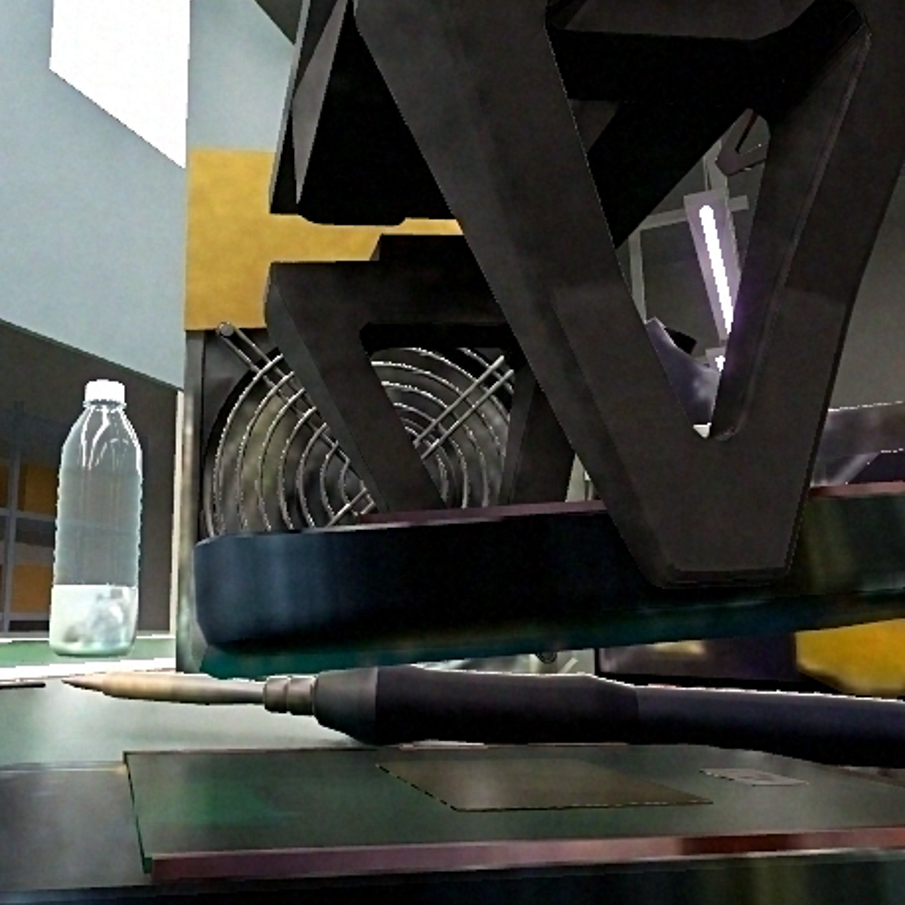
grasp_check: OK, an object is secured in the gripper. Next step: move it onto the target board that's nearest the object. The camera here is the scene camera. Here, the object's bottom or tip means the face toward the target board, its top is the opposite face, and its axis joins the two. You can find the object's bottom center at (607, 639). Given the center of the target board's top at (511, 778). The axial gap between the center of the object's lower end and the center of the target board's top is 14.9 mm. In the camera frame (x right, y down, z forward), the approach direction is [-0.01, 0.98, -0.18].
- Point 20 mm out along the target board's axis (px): (504, 597)
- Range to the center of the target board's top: 10.5 cm
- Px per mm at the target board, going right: 9.3
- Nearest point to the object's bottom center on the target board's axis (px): (506, 641)
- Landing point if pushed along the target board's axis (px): (614, 755)
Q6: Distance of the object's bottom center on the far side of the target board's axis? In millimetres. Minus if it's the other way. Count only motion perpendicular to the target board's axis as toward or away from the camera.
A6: 23
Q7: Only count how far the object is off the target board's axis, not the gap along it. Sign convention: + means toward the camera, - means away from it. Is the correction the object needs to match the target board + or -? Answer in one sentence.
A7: The correction is +.
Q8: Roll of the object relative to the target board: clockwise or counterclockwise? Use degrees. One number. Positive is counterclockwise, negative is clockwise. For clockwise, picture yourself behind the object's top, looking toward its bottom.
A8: -5.5
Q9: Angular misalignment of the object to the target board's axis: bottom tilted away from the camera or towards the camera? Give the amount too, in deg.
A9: Towards, 4.2°
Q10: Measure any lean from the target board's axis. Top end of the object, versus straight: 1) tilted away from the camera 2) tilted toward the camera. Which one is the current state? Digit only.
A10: 1
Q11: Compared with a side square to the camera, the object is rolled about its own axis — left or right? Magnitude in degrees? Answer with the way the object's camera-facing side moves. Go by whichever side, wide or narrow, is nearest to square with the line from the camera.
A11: Right, 27.1°
